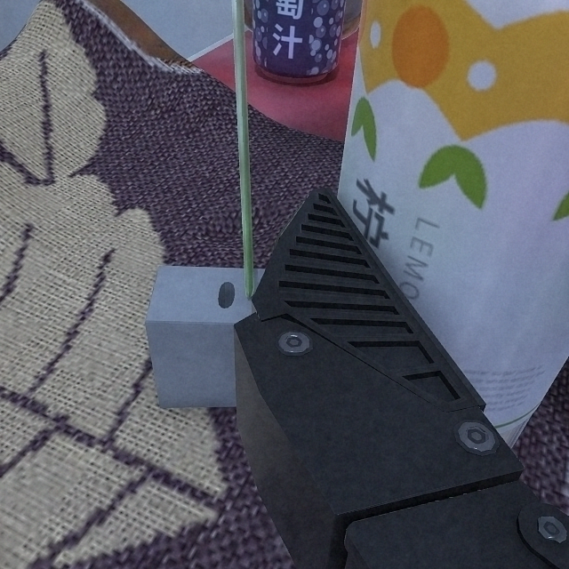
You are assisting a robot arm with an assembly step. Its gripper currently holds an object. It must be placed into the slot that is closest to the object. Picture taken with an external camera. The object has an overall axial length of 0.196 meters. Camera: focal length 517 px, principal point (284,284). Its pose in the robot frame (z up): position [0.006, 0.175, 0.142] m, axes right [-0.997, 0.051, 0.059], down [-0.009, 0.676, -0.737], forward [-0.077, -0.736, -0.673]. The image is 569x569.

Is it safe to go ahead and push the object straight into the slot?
Not yet. Swing the object's upper end 2.5° to the right and 11.0° nearer to the camera, pivoting on its leading end. Move the object 6.6 mm to the left and 1.1 mm nearer to the camera. Then slide it straight in.

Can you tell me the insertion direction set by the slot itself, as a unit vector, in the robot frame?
[0.00, 0.00, -1.00]

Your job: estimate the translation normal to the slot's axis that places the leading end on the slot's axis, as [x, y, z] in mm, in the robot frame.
[6.5, 1.3, 0.0]

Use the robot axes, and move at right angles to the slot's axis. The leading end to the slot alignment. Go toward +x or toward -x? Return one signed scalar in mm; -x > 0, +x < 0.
-6.5

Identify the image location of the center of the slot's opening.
(226,294)

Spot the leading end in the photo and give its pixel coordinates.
(249,289)

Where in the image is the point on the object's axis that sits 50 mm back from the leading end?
(242,108)

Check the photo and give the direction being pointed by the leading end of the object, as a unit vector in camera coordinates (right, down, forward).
[0.00, 0.85, 0.52]

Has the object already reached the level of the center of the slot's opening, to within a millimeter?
Yes

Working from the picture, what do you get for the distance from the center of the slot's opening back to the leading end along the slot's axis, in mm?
0.9 mm

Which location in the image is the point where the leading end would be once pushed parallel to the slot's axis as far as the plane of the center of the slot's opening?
(249,291)

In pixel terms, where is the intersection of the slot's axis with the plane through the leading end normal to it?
(226,292)

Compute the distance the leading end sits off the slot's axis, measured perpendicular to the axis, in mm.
6.7 mm

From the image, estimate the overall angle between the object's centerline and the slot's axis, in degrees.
11.3°
